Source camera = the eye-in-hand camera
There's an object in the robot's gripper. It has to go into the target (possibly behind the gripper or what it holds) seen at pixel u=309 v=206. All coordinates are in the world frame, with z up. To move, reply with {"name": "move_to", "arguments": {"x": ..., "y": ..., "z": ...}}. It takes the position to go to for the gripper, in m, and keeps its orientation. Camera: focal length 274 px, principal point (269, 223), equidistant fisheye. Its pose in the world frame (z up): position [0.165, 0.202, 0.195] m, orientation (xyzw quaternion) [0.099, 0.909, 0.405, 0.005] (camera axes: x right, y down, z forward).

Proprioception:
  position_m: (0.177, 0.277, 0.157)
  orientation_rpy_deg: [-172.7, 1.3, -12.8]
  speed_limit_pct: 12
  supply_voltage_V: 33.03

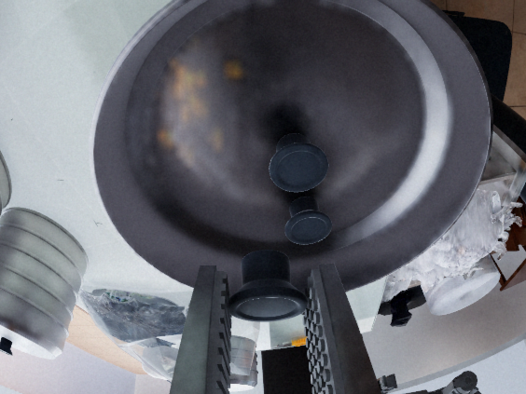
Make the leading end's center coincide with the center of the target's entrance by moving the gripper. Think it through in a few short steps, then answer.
Now at (0.177, 0.277, 0.157)
Move by (-0.018, -0.004, -0.018)
x: 0.177 - 0.018 = 0.159
y: 0.277 - 0.004 = 0.273
z: 0.157 - 0.018 = 0.139
Answer: {"name": "move_to", "arguments": {"x": 0.159, "y": 0.273, "z": 0.139}}
